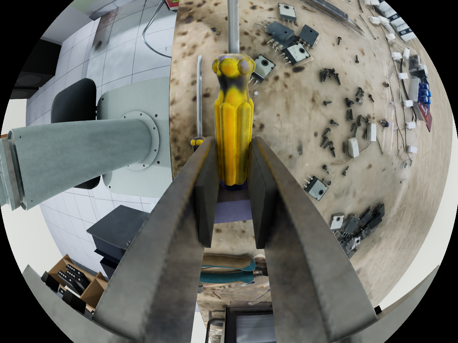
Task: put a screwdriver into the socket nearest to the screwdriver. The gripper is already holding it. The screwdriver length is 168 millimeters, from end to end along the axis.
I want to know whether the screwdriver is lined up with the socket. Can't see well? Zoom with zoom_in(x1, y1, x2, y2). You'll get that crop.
zoom_in(160, 80, 320, 240)
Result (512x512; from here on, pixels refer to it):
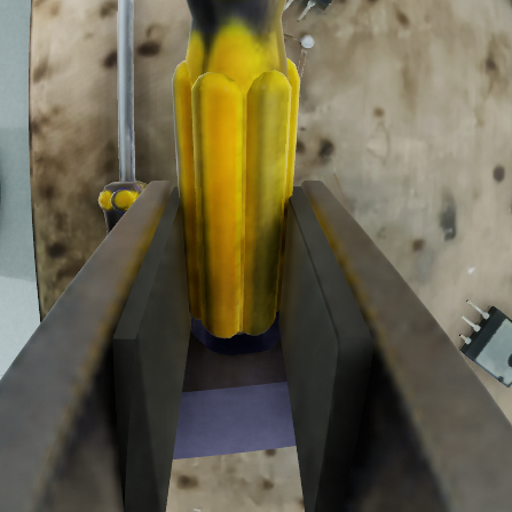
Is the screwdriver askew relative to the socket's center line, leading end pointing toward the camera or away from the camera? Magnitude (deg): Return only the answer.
away, 4.7°
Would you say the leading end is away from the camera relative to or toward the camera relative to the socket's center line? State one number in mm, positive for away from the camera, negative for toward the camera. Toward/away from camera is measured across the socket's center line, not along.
-1.7
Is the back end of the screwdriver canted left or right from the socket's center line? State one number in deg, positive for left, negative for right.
-0.8
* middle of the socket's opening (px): (238, 322)
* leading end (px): (234, 313)
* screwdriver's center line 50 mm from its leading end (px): (236, 57)
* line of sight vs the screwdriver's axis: 46.8°
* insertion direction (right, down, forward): [0.02, 0.81, 0.59]
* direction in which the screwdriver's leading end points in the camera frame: [0.01, 0.76, 0.65]
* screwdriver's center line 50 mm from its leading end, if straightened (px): (231, 51)
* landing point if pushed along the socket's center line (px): (235, 327)
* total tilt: 4.8°
